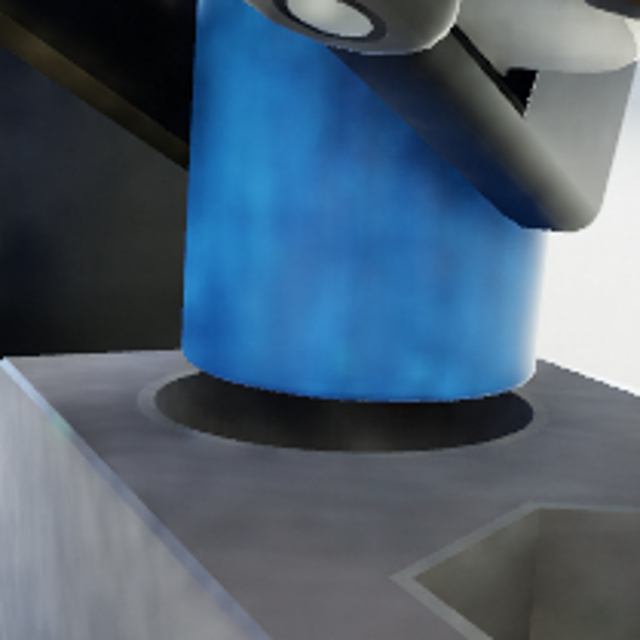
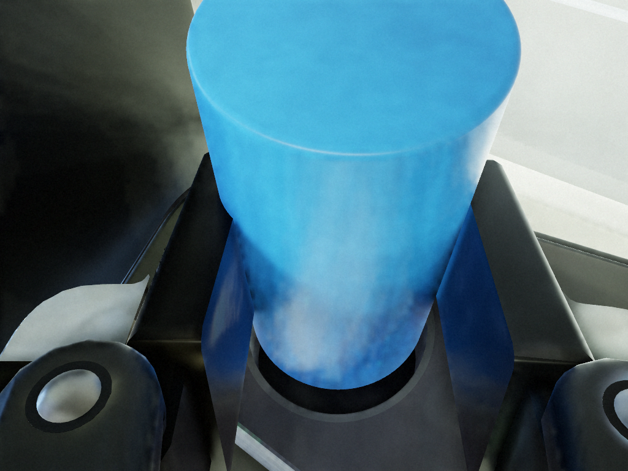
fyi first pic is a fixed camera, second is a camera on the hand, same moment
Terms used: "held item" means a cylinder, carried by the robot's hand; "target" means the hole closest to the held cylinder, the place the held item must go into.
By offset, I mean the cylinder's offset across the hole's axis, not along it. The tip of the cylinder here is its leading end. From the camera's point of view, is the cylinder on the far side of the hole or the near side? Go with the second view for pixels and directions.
The far side
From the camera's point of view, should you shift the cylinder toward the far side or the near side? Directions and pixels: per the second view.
The near side
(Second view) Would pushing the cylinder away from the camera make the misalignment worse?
Yes
